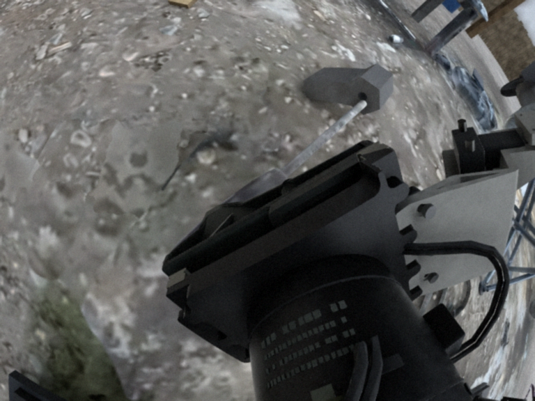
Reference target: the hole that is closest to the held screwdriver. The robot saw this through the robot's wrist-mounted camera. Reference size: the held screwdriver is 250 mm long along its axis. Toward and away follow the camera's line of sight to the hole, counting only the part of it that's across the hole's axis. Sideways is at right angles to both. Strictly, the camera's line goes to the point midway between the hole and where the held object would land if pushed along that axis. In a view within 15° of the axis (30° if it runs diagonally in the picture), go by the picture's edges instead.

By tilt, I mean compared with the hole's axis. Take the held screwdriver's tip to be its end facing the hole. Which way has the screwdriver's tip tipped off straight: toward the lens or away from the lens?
Toward the lens, by 6°.
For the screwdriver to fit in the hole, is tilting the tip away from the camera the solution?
Yes
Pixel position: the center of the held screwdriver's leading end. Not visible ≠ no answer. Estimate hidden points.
(363, 103)
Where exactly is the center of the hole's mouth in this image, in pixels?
(362, 96)
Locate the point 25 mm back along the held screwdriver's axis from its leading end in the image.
(352, 112)
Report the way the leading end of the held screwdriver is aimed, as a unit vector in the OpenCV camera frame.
[0.70, -0.64, 0.32]
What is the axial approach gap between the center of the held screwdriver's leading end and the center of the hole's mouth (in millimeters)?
4.3
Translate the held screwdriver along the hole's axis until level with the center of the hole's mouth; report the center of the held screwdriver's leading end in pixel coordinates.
(364, 101)
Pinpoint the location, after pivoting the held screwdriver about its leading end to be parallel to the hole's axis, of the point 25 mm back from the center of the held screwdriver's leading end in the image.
(355, 112)
